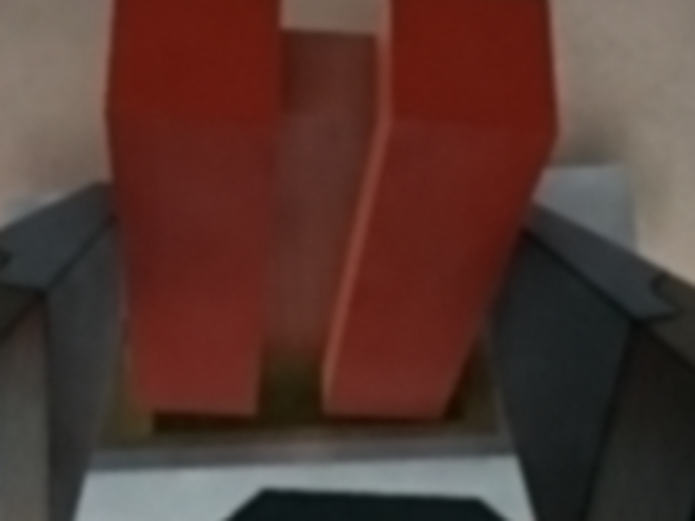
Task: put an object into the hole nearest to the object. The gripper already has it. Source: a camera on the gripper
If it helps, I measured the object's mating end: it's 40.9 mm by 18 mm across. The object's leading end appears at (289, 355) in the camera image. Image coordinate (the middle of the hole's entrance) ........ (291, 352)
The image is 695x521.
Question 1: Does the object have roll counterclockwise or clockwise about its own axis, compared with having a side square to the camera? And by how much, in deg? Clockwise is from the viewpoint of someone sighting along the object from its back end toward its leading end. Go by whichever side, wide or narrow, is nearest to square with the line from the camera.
7° counterclockwise
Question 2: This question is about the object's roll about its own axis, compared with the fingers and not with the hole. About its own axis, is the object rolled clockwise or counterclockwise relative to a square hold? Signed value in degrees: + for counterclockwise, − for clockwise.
0
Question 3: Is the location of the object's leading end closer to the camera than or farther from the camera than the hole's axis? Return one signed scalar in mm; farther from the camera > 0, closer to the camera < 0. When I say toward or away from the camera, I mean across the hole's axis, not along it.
-2.3
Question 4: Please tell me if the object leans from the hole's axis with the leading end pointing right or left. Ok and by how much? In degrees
11° left
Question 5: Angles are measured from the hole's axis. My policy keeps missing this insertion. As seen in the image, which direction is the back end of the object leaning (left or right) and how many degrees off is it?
Right, 11 degrees
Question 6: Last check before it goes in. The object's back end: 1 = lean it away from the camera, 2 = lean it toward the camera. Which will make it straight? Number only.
1
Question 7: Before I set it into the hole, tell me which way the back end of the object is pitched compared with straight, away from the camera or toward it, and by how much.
Toward the camera by 3°
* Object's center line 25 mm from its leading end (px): (304, 260)
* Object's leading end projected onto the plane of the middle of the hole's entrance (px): (292, 367)
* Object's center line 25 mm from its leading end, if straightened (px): (263, 258)
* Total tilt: 11°
